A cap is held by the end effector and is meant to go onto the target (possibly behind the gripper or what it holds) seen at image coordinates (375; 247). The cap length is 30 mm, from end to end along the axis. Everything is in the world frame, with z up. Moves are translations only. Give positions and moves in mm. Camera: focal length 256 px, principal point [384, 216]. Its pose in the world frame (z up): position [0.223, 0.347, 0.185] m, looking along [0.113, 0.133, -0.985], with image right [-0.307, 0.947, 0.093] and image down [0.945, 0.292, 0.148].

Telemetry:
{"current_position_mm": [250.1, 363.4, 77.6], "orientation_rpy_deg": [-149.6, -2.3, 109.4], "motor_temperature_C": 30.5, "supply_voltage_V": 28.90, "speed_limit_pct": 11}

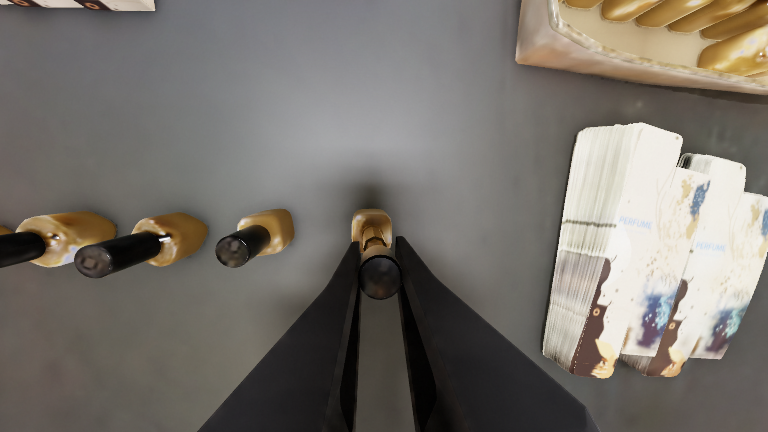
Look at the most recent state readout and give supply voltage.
28.90 V
